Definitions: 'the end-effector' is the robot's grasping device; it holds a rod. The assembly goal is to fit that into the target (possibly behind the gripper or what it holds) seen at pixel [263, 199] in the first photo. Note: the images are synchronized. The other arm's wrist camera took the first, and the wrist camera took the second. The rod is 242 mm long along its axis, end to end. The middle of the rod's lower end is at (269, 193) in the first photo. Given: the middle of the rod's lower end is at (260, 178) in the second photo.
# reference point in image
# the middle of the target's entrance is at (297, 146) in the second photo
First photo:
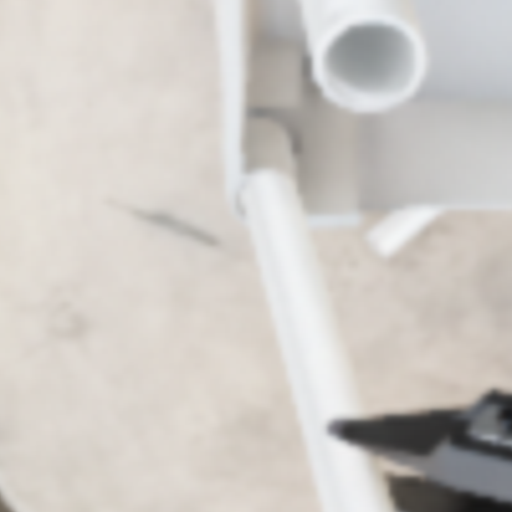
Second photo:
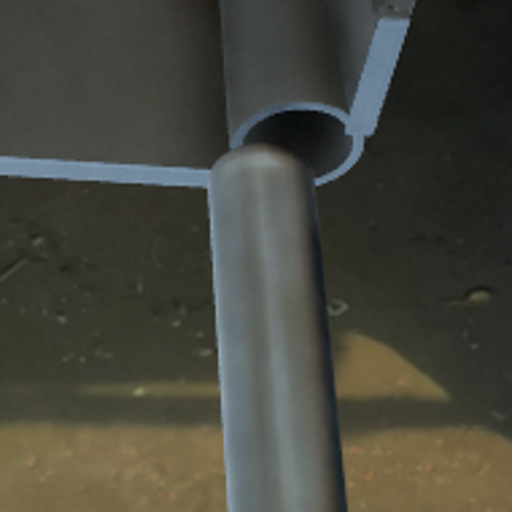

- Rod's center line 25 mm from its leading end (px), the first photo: (282, 241)
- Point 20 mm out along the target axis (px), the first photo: (268, 237)
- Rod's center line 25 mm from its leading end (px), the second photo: (272, 323)
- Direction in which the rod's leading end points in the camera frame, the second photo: [-0.04, -0.81, 0.59]
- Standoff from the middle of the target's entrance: 6.9 mm
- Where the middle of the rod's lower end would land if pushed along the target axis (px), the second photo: (257, 139)
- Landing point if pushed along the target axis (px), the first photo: (267, 181)
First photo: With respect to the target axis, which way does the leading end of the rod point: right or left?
Left
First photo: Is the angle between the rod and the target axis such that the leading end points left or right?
Left
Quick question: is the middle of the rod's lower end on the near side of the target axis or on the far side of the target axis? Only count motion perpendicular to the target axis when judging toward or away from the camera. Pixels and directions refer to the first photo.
Near side
